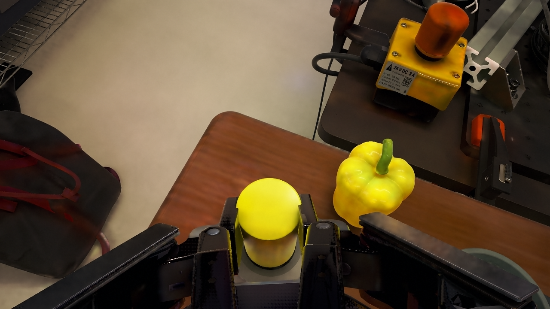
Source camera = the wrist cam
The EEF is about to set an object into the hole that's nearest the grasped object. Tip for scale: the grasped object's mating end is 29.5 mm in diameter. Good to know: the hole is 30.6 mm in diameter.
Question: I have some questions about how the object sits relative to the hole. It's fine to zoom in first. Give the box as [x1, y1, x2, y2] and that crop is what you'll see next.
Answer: [190, 150, 340, 300]
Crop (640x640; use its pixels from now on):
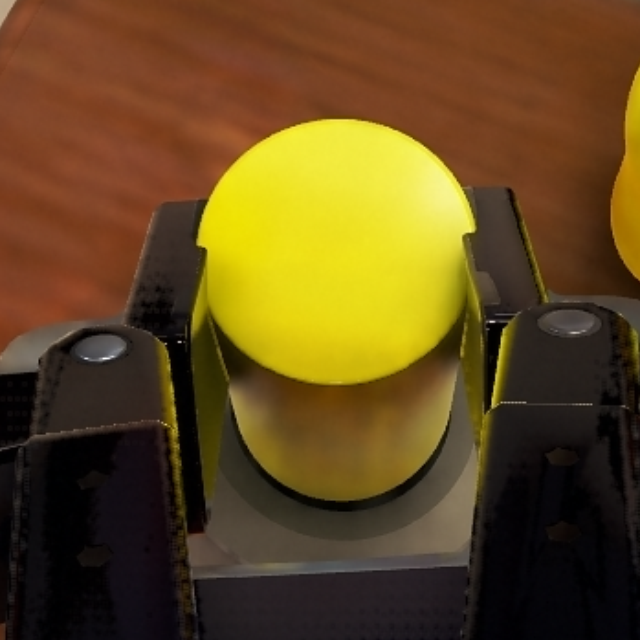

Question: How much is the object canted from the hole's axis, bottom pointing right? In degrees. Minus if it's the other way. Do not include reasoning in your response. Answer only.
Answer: 5

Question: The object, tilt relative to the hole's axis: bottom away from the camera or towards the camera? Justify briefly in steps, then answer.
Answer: Bottom at (342, 391)
50 mm back along its center line: (336, 270)
If it were straight, that would be at (391, 237)
The difference has a component of 46.3 px towards the camera
At about 8.37 px/mm, that's 46.3 / 8.37 = 5.5 mm
Its top leans asin(5.5 / 50) = 6° that way, so its bottom points away from the camera
Answer: away
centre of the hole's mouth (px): (341, 400)
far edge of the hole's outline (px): (372, 301)
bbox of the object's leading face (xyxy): [233, 287, 451, 501]
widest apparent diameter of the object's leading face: 218 px
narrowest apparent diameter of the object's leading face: 213 px
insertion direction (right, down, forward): [-0.12, 0.53, 0.84]
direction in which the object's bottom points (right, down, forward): [0.00, 0.46, 0.89]
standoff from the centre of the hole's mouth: 3.6 mm
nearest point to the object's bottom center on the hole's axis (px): (344, 391)
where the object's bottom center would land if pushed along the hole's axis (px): (340, 400)
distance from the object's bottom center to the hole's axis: 0.2 mm
